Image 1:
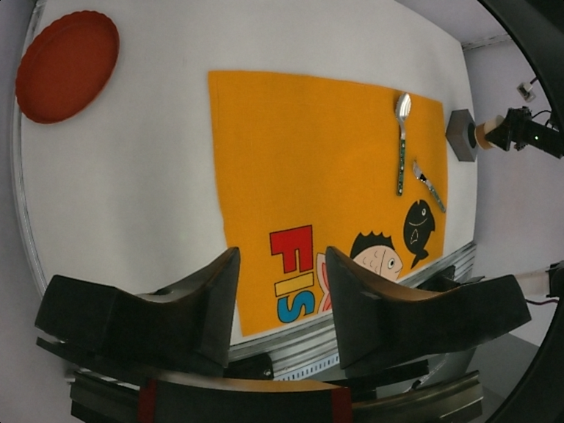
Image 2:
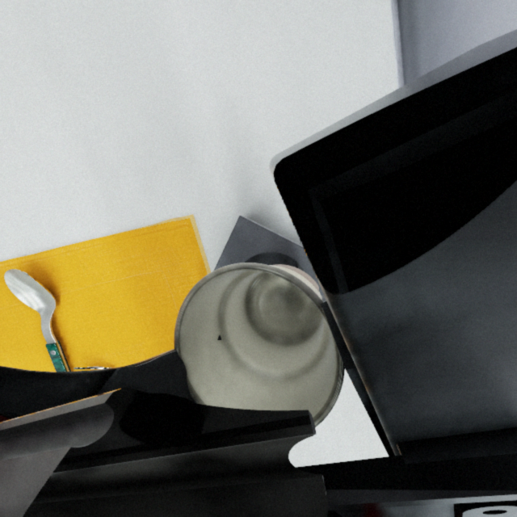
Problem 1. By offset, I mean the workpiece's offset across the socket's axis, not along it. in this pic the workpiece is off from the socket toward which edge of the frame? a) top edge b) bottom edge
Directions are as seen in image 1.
b
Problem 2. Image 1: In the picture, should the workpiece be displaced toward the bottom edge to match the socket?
No
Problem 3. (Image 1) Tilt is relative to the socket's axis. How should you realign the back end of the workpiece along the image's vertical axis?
Tilt it down
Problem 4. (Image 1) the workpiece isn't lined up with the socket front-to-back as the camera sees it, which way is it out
back, away from the camera
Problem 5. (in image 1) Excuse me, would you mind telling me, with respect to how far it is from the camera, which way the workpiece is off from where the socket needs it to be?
Too far from the camera
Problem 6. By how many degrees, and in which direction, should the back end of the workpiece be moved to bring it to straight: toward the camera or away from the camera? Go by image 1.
13°, away from the camera
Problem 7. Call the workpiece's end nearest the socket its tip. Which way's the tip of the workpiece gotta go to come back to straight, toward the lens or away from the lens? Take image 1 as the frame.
Toward
